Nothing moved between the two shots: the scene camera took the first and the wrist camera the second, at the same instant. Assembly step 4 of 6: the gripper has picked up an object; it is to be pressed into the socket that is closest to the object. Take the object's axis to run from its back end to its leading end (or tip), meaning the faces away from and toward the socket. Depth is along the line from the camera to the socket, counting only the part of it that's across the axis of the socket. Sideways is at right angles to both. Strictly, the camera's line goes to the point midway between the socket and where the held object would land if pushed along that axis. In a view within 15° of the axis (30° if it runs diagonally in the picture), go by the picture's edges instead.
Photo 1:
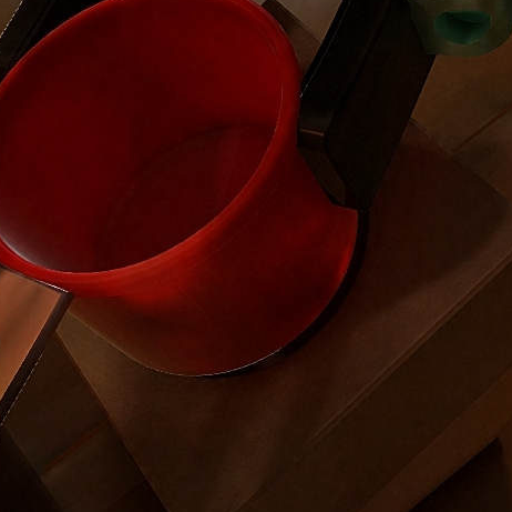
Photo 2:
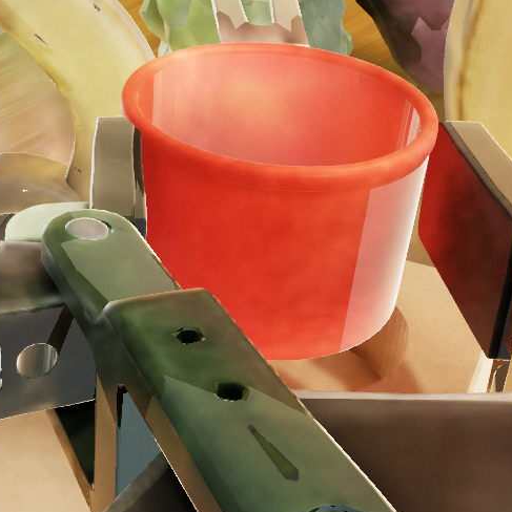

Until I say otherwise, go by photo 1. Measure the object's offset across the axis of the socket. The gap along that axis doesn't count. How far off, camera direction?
2.8 mm too close to the camera.
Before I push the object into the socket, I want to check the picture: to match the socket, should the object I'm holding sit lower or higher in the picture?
higher
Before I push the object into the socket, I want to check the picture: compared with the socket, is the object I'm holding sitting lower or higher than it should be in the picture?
lower
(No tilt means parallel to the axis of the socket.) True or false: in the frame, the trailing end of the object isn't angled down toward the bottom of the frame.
True
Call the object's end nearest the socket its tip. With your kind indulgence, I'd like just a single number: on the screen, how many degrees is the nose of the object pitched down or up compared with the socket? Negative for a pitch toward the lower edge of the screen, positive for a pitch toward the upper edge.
-5°
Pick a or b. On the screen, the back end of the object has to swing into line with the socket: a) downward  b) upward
a
